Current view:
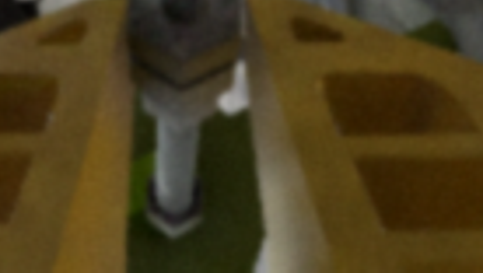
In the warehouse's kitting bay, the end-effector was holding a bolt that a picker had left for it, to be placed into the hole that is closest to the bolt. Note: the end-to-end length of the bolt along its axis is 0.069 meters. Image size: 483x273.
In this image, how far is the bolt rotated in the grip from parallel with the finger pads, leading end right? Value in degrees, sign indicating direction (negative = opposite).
-3
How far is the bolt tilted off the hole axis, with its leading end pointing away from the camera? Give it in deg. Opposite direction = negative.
-1
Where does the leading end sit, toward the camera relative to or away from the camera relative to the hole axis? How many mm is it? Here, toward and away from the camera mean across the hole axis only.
toward, 3 mm
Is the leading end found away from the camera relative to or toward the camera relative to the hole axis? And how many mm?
toward, 3 mm
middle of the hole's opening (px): (157, 193)
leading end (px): (174, 202)
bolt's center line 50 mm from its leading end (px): (180, 70)
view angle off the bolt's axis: 18°
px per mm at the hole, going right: 5.4
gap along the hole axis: 6 mm
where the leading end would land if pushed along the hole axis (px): (173, 213)
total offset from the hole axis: 4 mm
